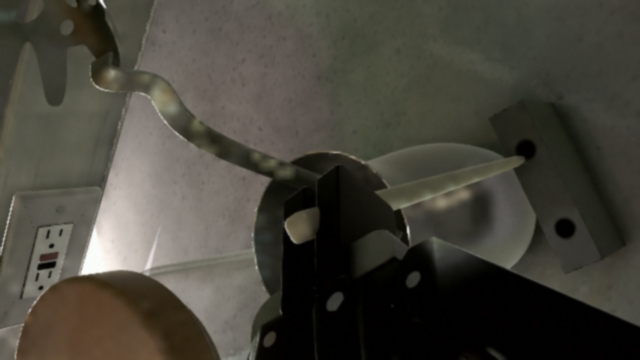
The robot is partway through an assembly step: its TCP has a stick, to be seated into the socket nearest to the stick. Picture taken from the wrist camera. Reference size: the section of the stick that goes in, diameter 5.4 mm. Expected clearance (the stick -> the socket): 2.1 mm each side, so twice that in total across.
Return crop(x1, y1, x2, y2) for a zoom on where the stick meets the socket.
crop(470, 110, 570, 210)
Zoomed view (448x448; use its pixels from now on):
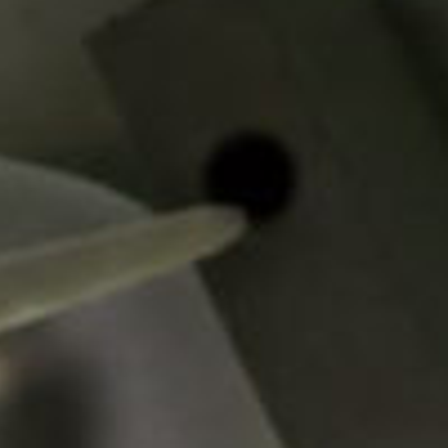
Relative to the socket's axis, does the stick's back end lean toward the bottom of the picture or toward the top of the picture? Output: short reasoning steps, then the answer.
Leading end at [236, 220]
50 mm back along its center line: [128, 253]
If it were straight, that would be at [68, 234]
The difference has a component of 22.9 px toward the bottom of the picture
At about 10.11 px/mm, that's 22.9 / 10.11 = 2.3 mm
Its back end leans asin(2.3 / 50) = 3° that way, so its leading end points toward the top of the picture
=> Down
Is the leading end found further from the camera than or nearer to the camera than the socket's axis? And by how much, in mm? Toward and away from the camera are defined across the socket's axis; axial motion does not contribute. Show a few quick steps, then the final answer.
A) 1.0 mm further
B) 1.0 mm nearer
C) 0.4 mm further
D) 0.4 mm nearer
Leading end at [236, 220], socket at [250, 178]
Gap along the axis ≈ 2.3 mm
Pushed straight in, it lands at [243, 219]
Its miss has a component of 9.1 px further from the camera
Scale that way ≈ 8.75 px/mm
Offset = 9.1 / 8.75 = 1.0 mm
=> A
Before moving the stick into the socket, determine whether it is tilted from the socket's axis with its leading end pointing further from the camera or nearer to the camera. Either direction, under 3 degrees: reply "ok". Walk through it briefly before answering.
If it were straight, the stick would be seen about 19° from end-on
It's seen about 12° from end-on
Its back end leans 19 - 12 = 7° nearer to the camera, so its leading end points further from the camera
=> Further
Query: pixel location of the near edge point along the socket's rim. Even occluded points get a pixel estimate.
[293, 174]
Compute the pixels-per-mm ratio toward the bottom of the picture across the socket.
8.9
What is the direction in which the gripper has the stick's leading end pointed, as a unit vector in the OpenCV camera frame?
[0.47, -0.09, 0.88]
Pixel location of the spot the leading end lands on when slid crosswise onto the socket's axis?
[243, 178]
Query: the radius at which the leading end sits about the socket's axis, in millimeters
4.8
